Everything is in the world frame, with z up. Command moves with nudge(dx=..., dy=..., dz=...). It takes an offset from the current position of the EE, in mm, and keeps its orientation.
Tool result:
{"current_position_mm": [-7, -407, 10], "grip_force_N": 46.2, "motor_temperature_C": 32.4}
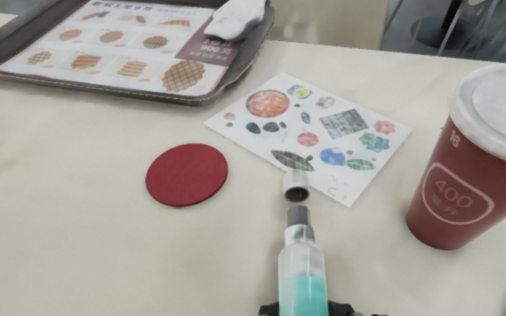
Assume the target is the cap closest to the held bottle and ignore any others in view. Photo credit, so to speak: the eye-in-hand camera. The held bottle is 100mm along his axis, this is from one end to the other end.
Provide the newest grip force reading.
46.2 N

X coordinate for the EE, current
-7
